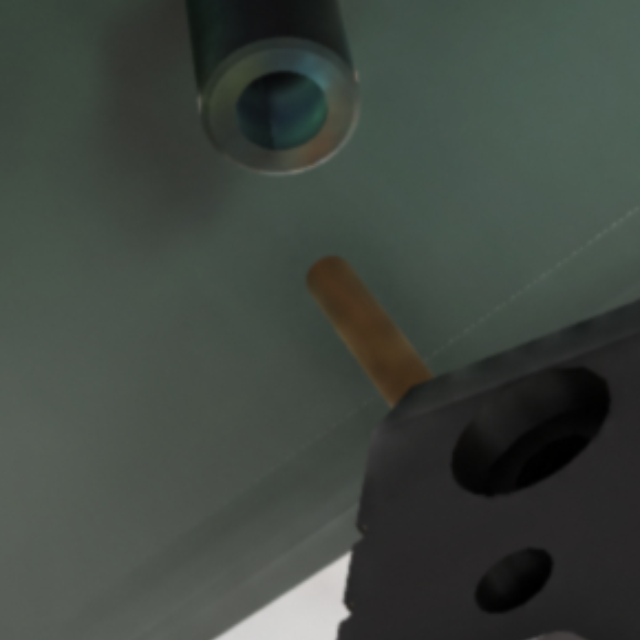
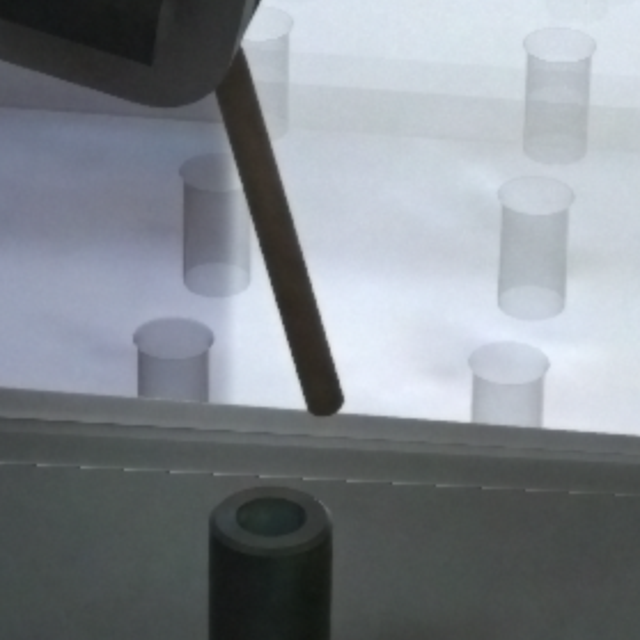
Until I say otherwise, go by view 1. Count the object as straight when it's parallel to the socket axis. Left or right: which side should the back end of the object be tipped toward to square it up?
Left
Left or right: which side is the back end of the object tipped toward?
Right
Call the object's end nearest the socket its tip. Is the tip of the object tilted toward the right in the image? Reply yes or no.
no
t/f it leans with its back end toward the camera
true
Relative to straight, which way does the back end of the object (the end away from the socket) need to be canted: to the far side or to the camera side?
Far side
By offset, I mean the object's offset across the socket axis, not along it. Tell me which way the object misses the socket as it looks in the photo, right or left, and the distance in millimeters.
Right, 1 millimeter
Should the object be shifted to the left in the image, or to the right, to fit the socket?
It should be shifted to the left.
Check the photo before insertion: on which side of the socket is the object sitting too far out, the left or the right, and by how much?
The right, 1 mm
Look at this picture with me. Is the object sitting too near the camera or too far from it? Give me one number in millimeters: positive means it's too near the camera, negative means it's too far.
-7 mm
